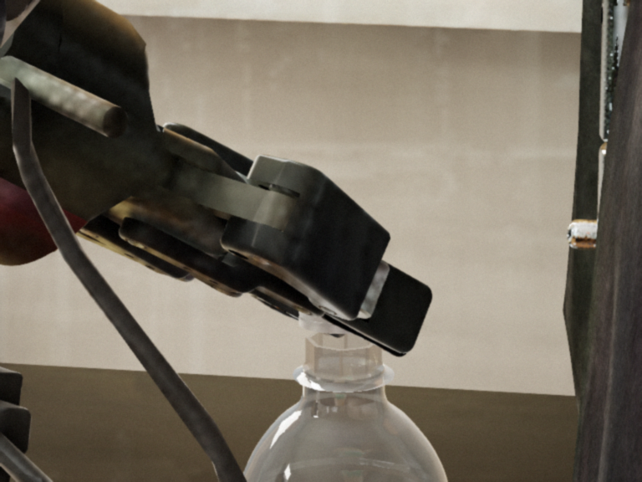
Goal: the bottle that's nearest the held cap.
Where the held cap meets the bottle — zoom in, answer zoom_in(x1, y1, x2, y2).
zoom_in(280, 250, 440, 410)
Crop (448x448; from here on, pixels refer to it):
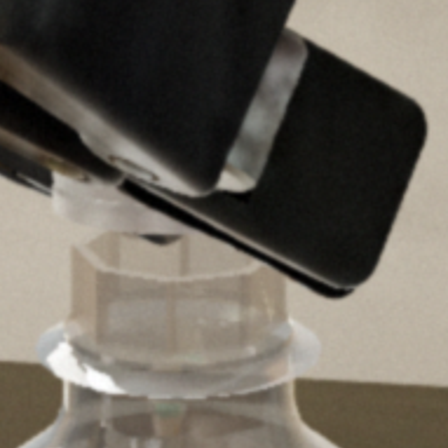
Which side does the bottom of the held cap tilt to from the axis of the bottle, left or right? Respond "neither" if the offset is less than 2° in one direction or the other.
neither
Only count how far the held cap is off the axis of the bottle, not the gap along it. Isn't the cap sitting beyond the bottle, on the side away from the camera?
No
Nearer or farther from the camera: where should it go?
farther
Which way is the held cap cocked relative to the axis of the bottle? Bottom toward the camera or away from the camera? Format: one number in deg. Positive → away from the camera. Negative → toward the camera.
-6.7
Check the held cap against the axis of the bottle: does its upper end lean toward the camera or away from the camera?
Away
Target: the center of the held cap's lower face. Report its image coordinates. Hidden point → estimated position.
x=185, y=207
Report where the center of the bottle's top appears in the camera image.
x=178, y=246
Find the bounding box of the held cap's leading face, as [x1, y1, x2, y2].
[53, 179, 317, 235]
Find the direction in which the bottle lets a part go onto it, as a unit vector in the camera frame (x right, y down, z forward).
[0.00, 0.96, 0.29]
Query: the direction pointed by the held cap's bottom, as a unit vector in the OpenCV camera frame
[0.02, 0.98, 0.17]
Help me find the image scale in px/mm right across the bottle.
9.2
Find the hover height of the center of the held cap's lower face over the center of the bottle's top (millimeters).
6 mm
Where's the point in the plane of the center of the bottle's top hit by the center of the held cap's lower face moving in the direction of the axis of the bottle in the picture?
x=185, y=261
